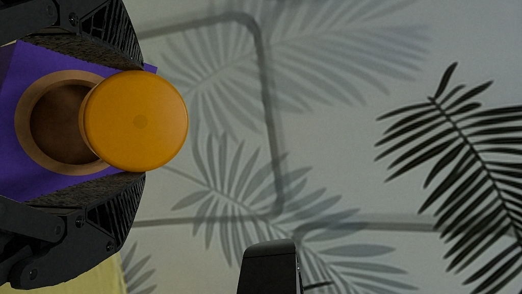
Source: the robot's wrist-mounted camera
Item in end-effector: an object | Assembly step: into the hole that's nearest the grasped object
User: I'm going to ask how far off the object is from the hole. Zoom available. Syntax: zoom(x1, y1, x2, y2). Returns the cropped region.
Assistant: zoom(0, 0, 270, 270)
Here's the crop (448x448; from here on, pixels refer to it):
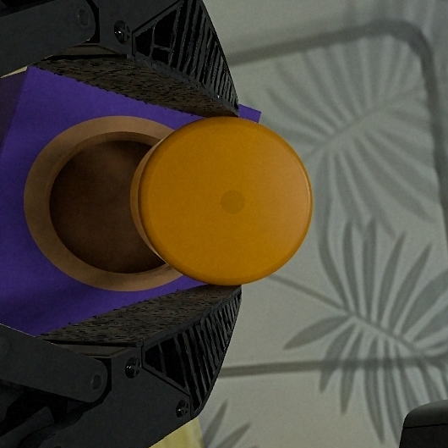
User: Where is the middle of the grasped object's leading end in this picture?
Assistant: [210, 201]
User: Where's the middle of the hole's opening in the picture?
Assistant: [129, 203]
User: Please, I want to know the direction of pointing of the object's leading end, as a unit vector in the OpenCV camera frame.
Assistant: [-0.52, -0.07, 0.85]
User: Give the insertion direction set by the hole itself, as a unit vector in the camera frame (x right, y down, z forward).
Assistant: [-0.48, 0.00, 0.87]
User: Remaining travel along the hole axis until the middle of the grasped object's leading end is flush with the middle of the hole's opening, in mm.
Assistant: Can't tell exactly when looking along the axis: about 5 to 31 mm. A look from the side would help.
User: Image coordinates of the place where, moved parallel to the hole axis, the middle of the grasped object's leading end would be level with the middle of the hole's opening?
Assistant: [200, 205]
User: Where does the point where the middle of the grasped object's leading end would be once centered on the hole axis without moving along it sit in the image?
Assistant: [132, 198]
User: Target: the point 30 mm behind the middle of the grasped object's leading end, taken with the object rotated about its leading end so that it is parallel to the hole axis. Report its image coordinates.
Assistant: [224, 194]
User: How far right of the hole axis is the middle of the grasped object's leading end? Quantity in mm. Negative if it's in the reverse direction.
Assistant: 26.1
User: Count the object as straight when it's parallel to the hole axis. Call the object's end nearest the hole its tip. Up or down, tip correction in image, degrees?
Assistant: Down 4°
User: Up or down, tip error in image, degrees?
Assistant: Up 4°
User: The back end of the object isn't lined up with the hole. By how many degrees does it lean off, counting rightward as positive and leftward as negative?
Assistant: +2°
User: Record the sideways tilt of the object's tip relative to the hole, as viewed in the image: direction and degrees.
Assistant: Left, 2°
